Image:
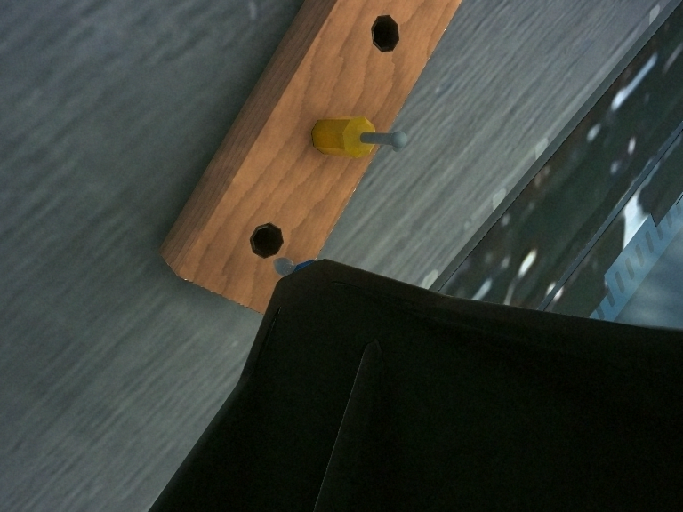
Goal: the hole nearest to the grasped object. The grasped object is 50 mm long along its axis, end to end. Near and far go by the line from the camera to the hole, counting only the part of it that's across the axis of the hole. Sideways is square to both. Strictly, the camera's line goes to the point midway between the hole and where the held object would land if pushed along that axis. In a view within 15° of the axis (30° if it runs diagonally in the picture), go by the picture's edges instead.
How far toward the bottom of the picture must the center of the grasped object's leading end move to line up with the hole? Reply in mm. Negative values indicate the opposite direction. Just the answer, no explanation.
-3
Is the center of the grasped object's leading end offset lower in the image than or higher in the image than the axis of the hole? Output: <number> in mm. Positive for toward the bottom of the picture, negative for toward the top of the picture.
3
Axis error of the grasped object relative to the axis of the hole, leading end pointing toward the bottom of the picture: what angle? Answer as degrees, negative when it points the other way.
1
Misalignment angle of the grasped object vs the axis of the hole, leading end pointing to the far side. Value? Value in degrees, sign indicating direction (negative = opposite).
-1
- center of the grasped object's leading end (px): (275,261)
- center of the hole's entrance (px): (266,240)
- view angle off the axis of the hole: 25 degrees
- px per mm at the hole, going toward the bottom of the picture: 3.8
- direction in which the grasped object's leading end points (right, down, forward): [-0.53, -0.23, 0.82]
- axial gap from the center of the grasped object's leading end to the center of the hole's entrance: 7 mm
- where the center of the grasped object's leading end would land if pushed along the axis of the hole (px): (264,254)
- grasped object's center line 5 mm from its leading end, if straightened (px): (284,266)
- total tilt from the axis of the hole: 1 degree
